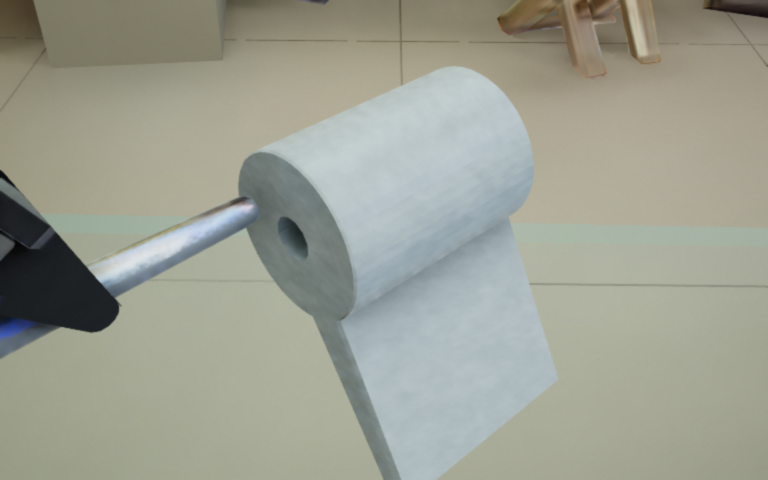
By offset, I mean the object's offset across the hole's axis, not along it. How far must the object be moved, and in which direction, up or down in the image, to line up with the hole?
10.8 mm down
